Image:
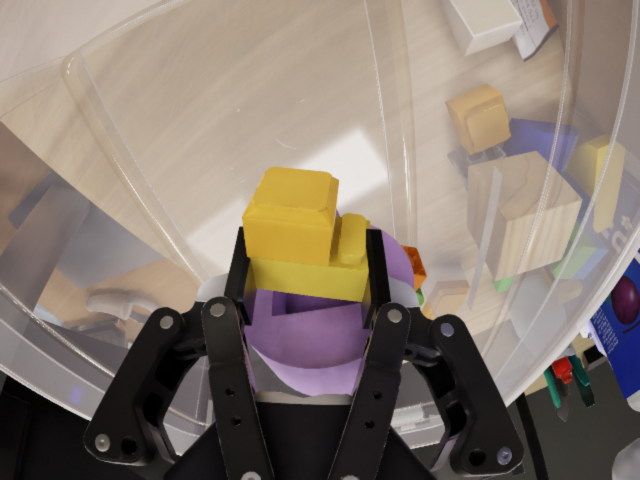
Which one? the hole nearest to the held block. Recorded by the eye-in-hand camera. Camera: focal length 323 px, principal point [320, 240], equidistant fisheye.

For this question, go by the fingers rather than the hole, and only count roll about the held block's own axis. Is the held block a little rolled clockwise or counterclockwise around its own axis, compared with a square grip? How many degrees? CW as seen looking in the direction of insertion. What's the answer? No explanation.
6.3° clockwise

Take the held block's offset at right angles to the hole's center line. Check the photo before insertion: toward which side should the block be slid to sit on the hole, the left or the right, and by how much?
The right, 2.1 mm

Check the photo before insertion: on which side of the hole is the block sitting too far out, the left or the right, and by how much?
The left, 2.1 mm

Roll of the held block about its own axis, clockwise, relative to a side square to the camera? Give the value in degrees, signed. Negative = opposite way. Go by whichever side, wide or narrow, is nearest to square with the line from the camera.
5.5

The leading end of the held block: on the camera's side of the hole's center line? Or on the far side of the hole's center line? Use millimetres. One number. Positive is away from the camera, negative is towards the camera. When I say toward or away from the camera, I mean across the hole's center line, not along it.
-6.5

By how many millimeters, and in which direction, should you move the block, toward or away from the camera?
6.5 mm away from the camera

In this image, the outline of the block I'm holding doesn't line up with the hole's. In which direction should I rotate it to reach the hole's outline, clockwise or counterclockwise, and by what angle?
Counterclockwise, 9.6°.

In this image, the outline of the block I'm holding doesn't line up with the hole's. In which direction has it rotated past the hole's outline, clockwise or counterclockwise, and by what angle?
Clockwise, 9.6°.
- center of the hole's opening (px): [320, 281]
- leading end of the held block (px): [311, 268]
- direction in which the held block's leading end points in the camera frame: [-0.06, 0.75, 0.66]
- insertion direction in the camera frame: [0.19, 0.69, 0.70]
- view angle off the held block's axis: 43.3°
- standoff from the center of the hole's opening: 18.5 mm
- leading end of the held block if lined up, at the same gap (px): [312, 257]
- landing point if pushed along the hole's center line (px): [319, 291]
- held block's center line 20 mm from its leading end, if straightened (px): [301, 238]
